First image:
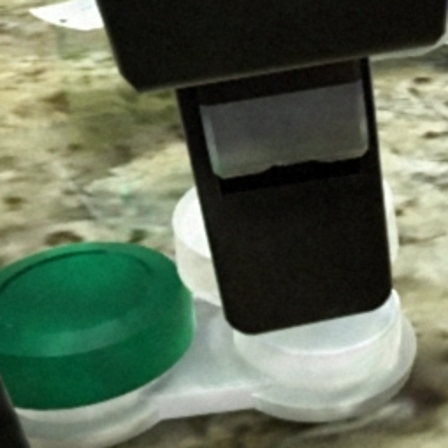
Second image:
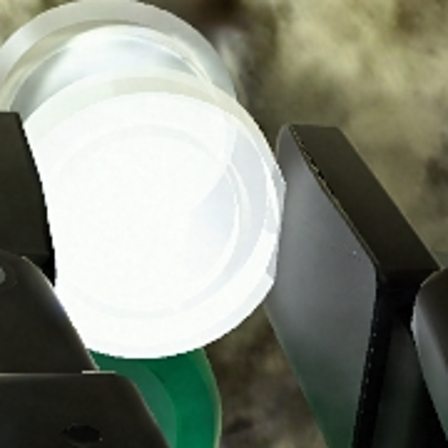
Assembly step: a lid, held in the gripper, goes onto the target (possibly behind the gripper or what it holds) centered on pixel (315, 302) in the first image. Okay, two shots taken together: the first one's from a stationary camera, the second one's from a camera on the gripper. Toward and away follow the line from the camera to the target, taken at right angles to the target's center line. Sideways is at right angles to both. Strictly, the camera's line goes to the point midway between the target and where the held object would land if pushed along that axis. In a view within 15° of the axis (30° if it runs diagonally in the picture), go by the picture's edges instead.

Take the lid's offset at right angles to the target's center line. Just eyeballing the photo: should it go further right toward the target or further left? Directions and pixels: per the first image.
It should go further right.
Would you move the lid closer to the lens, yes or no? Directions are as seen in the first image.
No
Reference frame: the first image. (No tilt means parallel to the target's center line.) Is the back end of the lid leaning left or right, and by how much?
Left, 4°
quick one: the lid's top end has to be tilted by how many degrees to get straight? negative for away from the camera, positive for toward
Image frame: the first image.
-2°
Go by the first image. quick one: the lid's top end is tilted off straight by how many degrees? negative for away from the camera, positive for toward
+2°
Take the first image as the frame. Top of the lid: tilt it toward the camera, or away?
Away
